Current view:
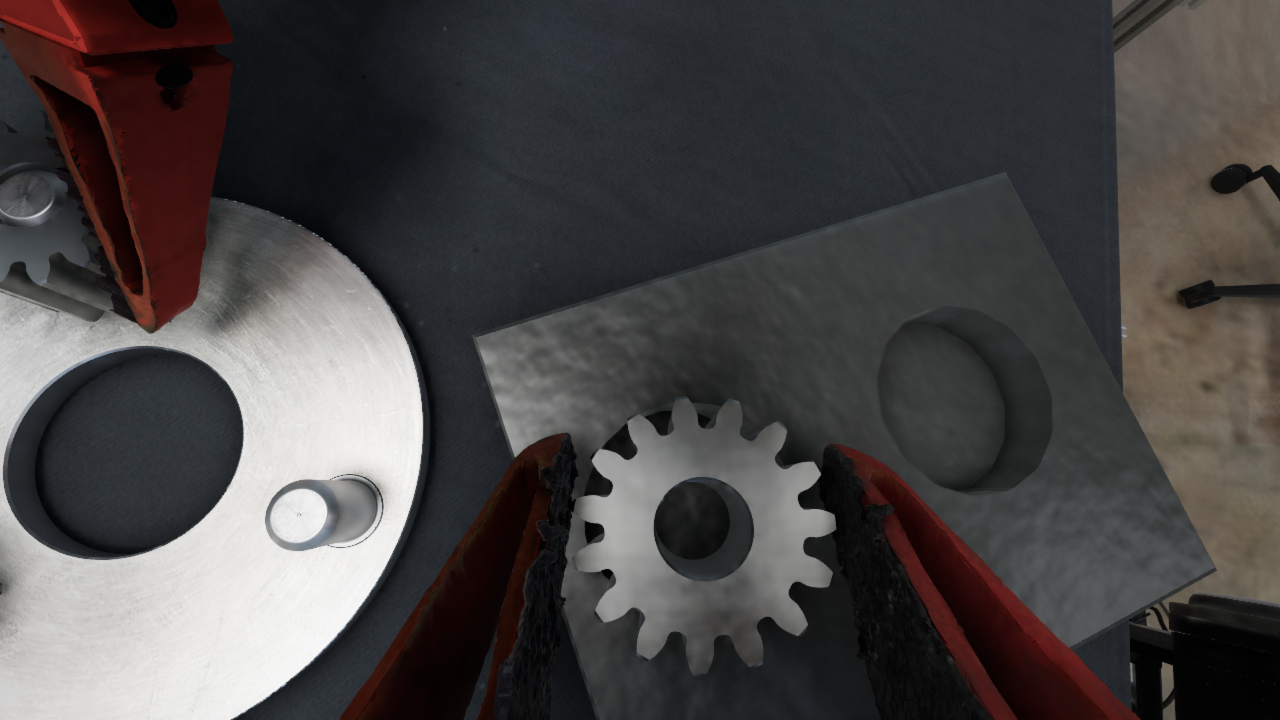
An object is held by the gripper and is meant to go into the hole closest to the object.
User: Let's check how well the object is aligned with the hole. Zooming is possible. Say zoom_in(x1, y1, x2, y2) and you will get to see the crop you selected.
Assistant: zoom_in(450, 300, 870, 720)
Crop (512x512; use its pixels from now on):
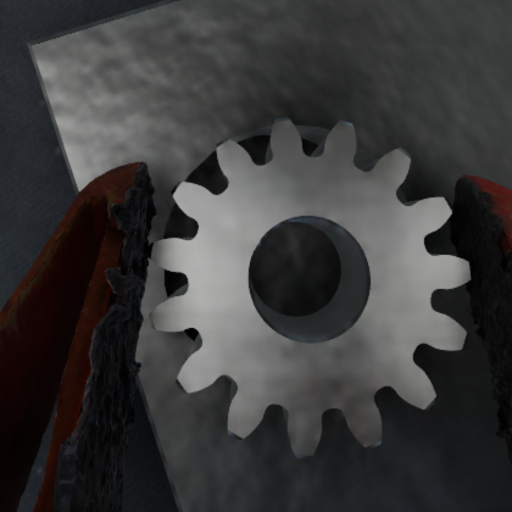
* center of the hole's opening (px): x=294, y=254
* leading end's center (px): x=295, y=268
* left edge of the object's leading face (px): x=167, y=268
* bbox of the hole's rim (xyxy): [164, 124, 420, 396]
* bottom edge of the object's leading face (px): x=298, y=407
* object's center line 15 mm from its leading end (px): x=302, y=273
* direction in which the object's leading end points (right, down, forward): [0.02, 0.23, 0.97]
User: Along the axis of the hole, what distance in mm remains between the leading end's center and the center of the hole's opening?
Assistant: Unclear when looking along the axis: roughly 1 to 14 mm. A side view would settle it.
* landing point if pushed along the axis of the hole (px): x=285, y=266
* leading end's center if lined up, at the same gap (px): x=305, y=255
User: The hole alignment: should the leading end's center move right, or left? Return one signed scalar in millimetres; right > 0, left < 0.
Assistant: 1.8
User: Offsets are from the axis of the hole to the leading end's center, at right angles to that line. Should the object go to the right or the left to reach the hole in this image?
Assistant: The right
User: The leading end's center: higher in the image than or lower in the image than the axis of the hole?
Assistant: lower
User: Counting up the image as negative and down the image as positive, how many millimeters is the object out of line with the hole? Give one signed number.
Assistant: +2.0 mm
